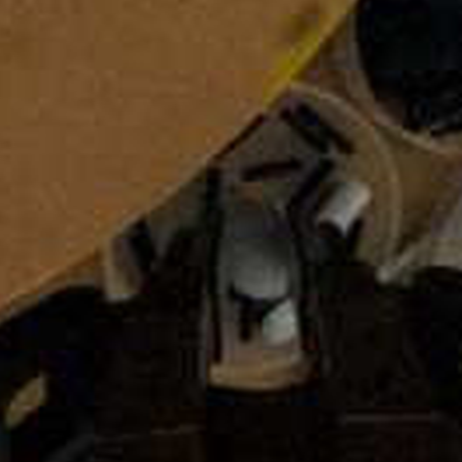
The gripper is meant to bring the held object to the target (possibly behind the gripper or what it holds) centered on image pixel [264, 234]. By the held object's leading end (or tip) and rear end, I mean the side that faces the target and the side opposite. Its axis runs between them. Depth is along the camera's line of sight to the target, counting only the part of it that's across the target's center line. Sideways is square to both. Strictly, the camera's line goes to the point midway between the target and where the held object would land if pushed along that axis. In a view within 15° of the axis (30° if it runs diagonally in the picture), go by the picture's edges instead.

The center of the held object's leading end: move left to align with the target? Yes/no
no

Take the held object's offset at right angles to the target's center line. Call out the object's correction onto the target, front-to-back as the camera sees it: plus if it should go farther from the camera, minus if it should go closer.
+2.9 mm

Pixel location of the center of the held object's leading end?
[255, 238]

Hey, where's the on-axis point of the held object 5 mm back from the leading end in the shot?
[256, 249]

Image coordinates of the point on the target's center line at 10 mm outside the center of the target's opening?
[276, 250]

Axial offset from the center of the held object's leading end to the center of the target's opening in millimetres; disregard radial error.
3.4 mm

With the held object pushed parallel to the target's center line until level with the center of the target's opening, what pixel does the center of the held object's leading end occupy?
[252, 233]
